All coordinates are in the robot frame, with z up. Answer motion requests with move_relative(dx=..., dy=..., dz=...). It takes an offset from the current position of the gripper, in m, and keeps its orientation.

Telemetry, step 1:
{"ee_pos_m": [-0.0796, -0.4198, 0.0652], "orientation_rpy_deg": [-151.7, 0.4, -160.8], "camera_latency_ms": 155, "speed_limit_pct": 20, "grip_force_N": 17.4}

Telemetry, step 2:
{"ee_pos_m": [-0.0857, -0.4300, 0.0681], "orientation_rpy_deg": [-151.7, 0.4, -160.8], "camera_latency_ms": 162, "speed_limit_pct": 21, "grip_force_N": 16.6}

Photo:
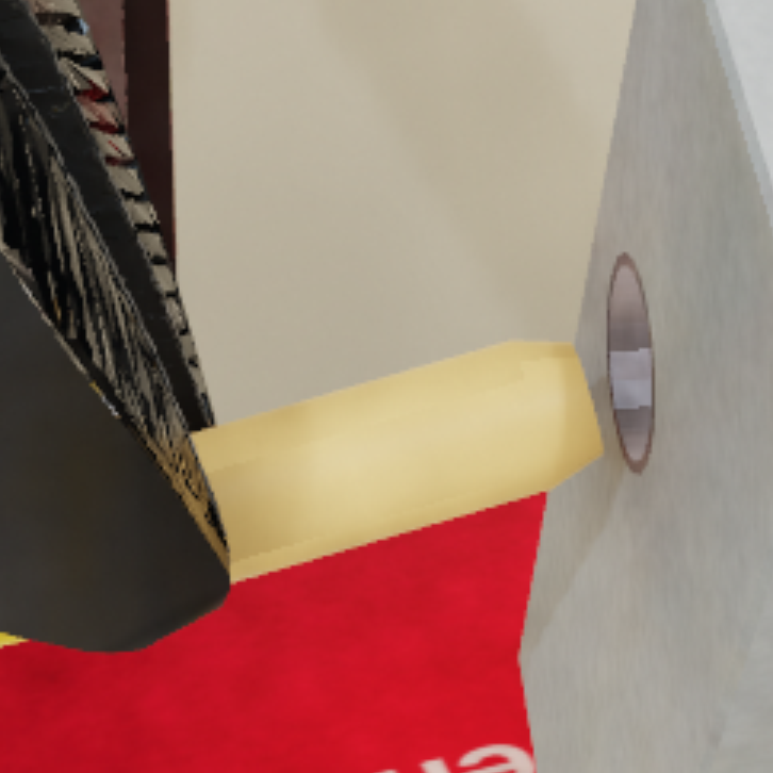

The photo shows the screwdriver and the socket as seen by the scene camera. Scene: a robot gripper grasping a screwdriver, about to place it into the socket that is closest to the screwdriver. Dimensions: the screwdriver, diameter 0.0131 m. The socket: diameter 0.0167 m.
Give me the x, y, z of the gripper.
[-0.0857, -0.4300, 0.0681]

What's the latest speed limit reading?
21%

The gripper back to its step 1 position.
move_relative(dx=0.0061, dy=0.0102, dz=-0.0029)
